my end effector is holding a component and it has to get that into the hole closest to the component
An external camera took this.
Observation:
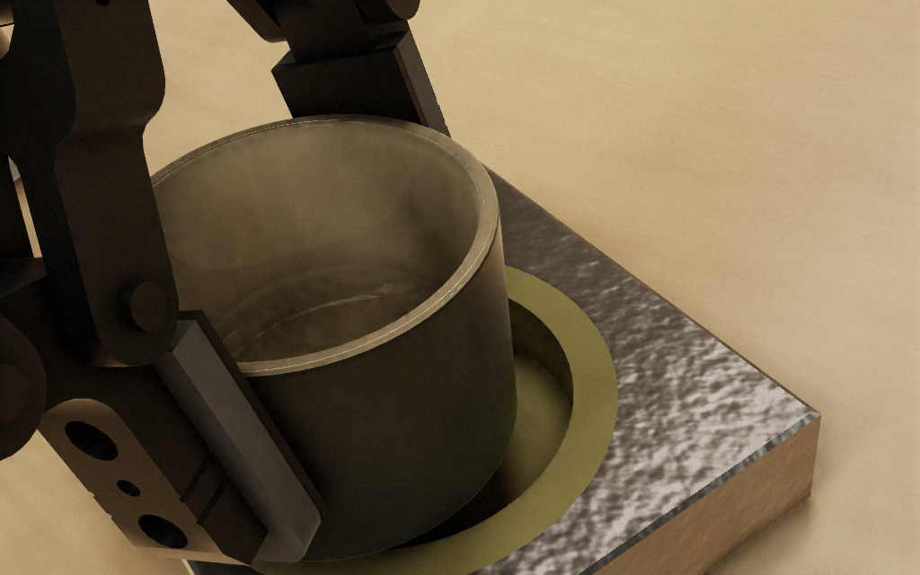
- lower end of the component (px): (344, 417)
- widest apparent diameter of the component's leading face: 352 px
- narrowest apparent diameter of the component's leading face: 252 px
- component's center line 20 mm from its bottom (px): (319, 325)
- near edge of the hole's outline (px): (437, 540)
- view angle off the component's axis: 44 degrees
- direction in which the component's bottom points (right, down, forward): [0.12, 0.75, 0.65]
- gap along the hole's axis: 2.0 mm
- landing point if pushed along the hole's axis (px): (347, 425)
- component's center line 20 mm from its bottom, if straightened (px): (317, 327)

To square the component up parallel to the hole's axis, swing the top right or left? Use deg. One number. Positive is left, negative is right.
1

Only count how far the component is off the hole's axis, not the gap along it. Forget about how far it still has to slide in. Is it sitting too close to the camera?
Yes

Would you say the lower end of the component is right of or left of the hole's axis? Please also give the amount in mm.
8.4 mm left

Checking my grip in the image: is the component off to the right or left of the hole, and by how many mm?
Left, 8.4 mm
